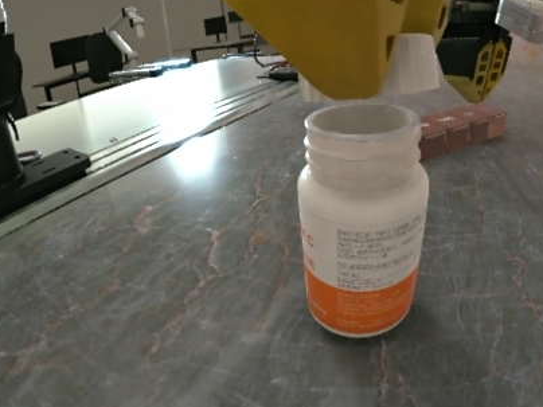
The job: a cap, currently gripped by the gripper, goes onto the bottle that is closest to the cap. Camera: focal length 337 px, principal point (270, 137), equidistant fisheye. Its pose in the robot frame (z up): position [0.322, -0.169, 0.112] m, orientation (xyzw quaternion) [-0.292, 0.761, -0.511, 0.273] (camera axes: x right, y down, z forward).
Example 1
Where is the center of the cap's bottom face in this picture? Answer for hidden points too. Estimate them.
(370, 92)

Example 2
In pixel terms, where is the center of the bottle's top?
(361, 117)

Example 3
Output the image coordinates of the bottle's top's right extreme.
(420, 115)

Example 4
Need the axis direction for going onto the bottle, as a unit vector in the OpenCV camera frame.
[0.12, 0.94, 0.33]

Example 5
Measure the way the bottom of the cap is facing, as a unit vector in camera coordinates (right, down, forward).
[0.14, 0.98, 0.16]

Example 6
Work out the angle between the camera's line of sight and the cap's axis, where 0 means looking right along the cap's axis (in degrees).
86.2 degrees

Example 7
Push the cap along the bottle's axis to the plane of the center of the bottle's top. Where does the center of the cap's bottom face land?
(371, 116)

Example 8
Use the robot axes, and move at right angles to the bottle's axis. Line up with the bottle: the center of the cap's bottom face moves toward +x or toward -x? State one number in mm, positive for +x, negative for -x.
2

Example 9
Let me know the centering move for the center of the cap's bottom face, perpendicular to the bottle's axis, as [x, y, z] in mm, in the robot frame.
[2.4, 1.5, 0.0]

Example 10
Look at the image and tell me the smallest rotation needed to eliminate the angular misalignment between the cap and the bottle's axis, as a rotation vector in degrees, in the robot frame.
[-6, -8, 0]

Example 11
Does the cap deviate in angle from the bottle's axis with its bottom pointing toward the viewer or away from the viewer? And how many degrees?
toward, 9.1 degrees

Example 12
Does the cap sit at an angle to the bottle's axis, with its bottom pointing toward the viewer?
yes

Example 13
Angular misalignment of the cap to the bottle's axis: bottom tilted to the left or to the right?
right

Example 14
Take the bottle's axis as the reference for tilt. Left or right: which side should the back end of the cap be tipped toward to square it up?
Right

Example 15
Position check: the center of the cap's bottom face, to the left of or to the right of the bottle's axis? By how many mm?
right, 3 mm

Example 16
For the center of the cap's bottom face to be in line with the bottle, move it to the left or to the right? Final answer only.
left

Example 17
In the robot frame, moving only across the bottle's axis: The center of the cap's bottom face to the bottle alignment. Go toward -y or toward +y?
+y
